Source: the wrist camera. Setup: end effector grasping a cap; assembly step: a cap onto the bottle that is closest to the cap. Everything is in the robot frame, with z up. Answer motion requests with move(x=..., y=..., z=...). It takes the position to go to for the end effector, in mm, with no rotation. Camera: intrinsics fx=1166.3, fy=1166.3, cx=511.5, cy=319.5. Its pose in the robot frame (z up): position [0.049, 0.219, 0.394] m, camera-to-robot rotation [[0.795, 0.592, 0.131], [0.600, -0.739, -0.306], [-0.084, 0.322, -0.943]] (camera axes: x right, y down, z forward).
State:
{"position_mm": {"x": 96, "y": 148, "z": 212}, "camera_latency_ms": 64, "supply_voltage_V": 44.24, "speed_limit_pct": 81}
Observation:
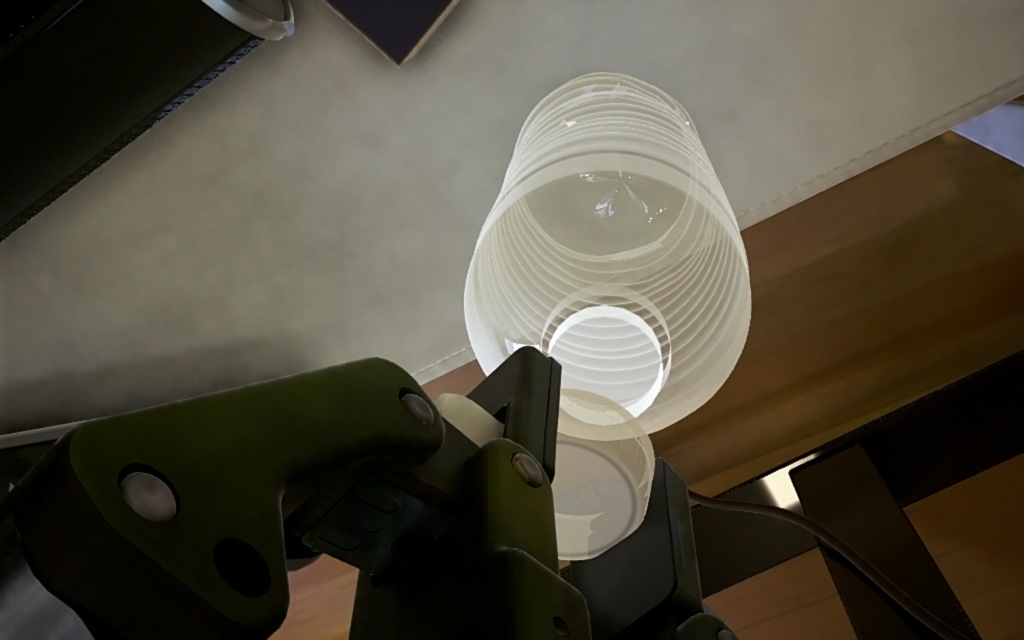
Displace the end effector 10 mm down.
move(x=96, y=148, z=202)
